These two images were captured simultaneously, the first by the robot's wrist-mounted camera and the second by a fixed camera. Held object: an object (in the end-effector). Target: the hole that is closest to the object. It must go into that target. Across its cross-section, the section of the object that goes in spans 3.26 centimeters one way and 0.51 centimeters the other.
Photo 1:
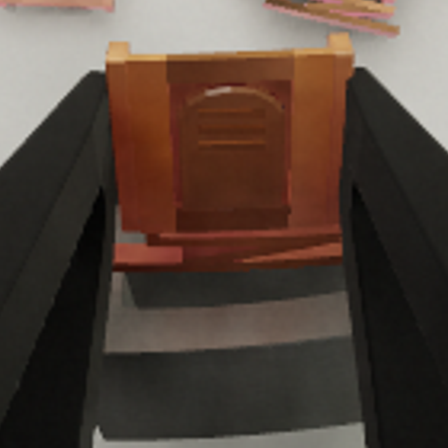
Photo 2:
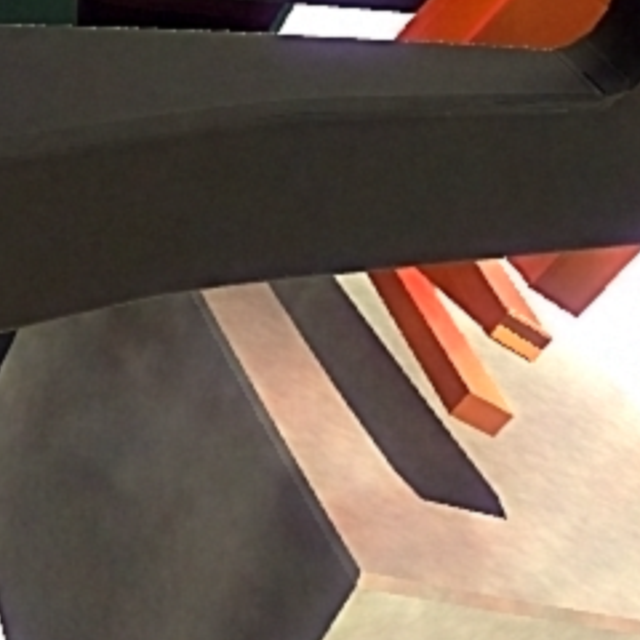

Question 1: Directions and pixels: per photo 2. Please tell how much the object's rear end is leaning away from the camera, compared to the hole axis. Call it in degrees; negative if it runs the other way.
1

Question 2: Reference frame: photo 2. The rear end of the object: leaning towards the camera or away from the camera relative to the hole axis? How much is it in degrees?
1° away

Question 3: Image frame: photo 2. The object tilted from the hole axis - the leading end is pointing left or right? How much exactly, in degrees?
11° left

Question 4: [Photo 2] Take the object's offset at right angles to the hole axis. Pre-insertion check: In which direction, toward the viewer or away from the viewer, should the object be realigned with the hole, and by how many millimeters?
Toward the viewer, 1.5 mm

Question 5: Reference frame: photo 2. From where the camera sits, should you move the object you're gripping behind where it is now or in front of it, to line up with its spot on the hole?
In front
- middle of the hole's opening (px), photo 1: (248, 280)
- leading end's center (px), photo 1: (232, 261)
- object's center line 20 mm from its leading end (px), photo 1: (231, 154)
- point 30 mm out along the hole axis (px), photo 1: (226, 147)
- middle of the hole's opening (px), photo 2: (348, 346)
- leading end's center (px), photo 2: (377, 270)
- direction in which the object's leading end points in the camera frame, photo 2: [-0.67, 0.72, 0.17]
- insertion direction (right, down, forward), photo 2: [-0.52, 0.83, 0.20]
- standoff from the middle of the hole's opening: 5.2 mm
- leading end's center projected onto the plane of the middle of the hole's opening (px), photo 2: (340, 333)
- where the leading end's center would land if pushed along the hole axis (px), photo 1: (236, 280)

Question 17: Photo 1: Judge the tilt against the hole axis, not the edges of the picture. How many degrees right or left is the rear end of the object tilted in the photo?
6° right.

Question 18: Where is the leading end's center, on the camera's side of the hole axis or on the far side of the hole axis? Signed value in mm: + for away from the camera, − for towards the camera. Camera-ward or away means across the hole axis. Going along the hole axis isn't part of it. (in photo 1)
0.3
